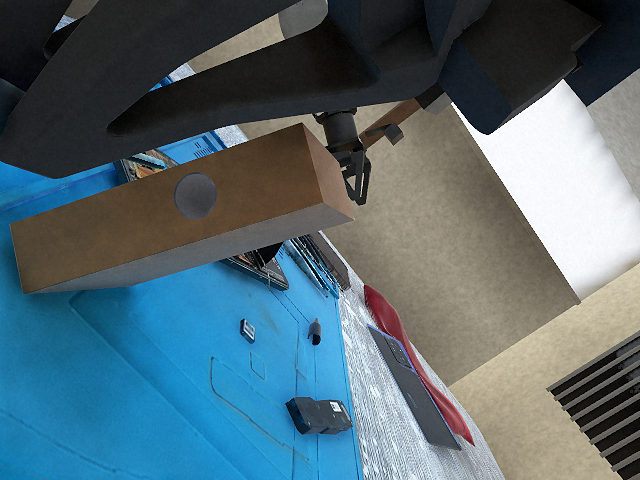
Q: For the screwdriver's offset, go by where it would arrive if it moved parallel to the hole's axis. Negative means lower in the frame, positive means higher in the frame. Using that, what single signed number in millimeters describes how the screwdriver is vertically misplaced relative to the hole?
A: +4.8 mm

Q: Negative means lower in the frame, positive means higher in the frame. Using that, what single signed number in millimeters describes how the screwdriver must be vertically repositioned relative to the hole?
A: -4.8 mm
